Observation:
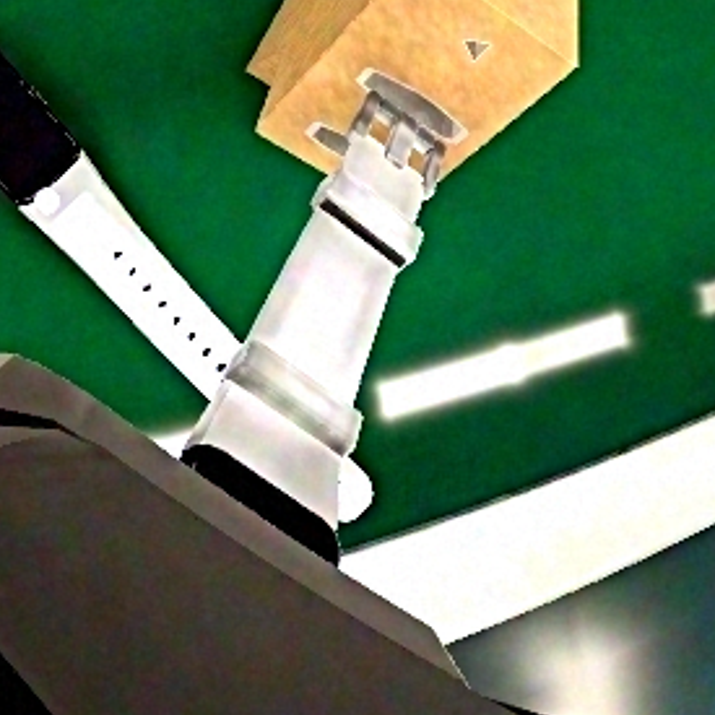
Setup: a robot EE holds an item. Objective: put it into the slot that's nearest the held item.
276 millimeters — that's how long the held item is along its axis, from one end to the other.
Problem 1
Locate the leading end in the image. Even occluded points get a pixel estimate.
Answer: [409, 119]
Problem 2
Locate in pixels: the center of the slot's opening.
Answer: [414, 105]
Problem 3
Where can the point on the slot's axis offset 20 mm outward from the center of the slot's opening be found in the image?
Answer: [401, 172]
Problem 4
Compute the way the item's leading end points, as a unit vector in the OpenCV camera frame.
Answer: [0.25, -0.52, 0.82]
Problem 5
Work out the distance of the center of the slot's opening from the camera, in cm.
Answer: 19.9 cm
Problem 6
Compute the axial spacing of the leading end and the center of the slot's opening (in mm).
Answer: 5
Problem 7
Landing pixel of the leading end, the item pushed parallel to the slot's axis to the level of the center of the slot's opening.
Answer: [412, 103]
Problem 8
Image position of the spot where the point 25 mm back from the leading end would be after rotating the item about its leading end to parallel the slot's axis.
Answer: [391, 207]
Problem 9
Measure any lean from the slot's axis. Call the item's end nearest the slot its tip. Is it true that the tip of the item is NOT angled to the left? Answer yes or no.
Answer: yes
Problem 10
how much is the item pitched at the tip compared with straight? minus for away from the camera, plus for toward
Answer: -12.0°
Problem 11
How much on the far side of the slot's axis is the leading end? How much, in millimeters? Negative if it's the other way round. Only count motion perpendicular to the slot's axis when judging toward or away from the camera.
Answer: -1
